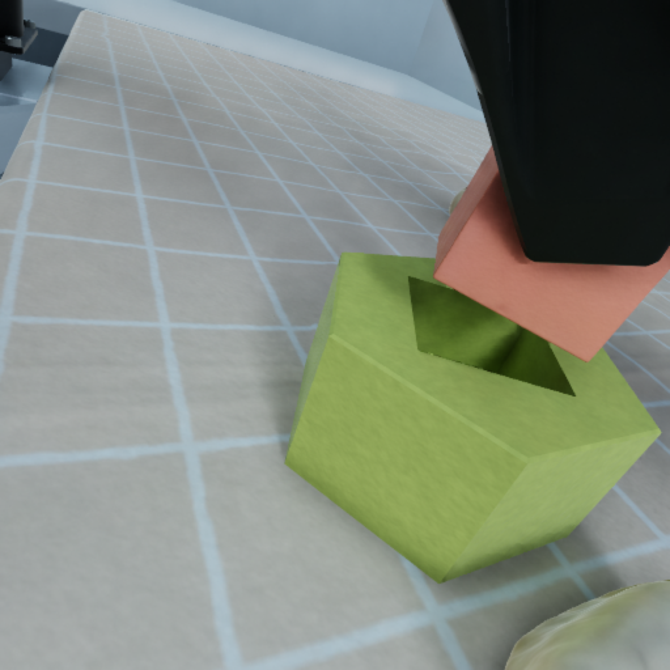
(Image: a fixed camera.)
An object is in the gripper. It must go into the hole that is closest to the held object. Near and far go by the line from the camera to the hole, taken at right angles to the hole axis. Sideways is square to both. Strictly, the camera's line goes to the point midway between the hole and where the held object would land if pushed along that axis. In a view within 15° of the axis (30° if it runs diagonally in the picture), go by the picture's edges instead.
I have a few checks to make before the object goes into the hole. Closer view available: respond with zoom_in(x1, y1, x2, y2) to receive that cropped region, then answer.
zoom_in(340, 170, 620, 450)
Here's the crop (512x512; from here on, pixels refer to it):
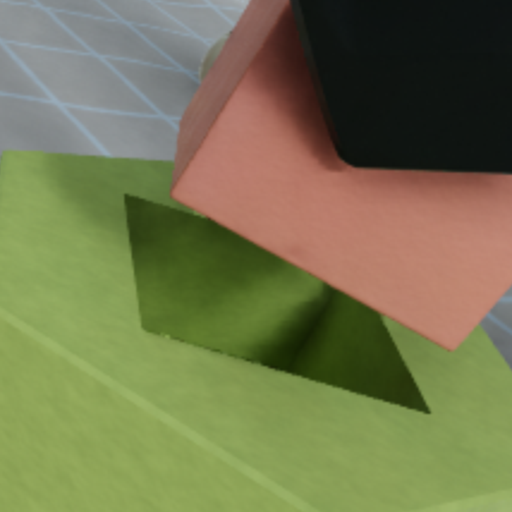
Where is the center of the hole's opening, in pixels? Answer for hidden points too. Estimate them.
(261, 291)
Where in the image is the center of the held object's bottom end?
(297, 223)
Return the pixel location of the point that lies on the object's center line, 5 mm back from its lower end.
(321, 189)
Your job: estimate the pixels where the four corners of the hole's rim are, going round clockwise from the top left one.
(123, 192), (352, 262), (434, 416), (140, 329)
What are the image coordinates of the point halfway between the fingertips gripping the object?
(473, 41)
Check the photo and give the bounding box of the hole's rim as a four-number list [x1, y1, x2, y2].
[123, 192, 434, 416]
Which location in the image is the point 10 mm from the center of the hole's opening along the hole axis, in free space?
(297, 226)
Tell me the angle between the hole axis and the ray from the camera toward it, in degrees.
65.5
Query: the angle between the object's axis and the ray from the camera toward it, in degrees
75.9
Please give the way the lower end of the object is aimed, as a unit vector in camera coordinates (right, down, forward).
[-0.42, 0.78, 0.47]
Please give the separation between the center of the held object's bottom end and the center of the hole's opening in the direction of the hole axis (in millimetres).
10.5
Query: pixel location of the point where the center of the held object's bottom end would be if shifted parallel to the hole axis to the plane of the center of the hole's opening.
(259, 291)
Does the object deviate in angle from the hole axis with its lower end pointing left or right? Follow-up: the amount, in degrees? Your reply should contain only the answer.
6.4° left
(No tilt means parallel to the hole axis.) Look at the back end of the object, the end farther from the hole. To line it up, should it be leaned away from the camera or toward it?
Toward it
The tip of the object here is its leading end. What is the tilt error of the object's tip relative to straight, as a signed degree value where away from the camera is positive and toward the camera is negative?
-5.8°
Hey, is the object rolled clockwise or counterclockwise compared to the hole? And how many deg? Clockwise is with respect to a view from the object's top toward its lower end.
10.7° clockwise
